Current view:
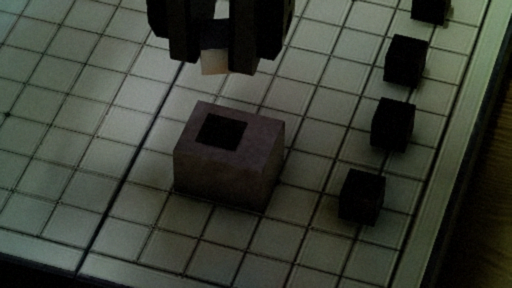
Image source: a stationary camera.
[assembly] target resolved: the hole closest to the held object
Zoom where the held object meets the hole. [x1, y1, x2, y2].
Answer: [110, 10, 290, 190]
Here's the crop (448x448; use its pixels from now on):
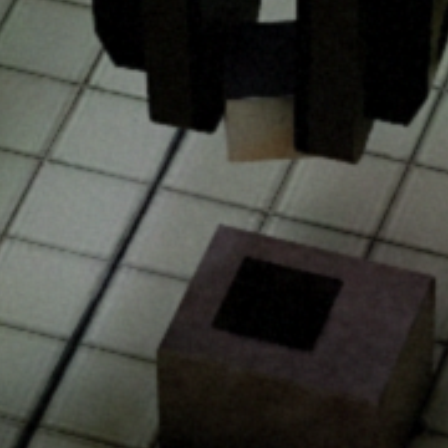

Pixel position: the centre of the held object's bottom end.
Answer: (274,122)

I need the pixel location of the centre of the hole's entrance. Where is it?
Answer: (277,303)

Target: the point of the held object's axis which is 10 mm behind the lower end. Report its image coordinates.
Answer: (274,62)

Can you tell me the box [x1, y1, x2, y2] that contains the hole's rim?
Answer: [209, 256, 344, 352]

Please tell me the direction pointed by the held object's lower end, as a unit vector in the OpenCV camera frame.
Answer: [-0.01, 0.62, 0.79]

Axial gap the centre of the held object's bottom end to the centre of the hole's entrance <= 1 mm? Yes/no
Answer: no

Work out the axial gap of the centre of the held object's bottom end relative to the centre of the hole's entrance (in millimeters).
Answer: 29.1 mm

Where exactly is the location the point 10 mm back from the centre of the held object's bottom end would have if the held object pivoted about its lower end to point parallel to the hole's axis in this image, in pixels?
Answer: (274,56)

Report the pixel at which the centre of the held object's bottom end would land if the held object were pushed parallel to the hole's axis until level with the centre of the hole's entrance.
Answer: (275,305)

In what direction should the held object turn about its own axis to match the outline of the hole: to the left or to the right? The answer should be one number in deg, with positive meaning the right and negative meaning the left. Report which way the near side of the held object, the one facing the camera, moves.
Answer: -23

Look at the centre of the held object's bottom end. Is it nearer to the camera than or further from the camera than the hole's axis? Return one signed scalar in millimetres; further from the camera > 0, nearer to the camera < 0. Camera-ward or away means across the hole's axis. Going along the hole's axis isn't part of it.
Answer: -0.2
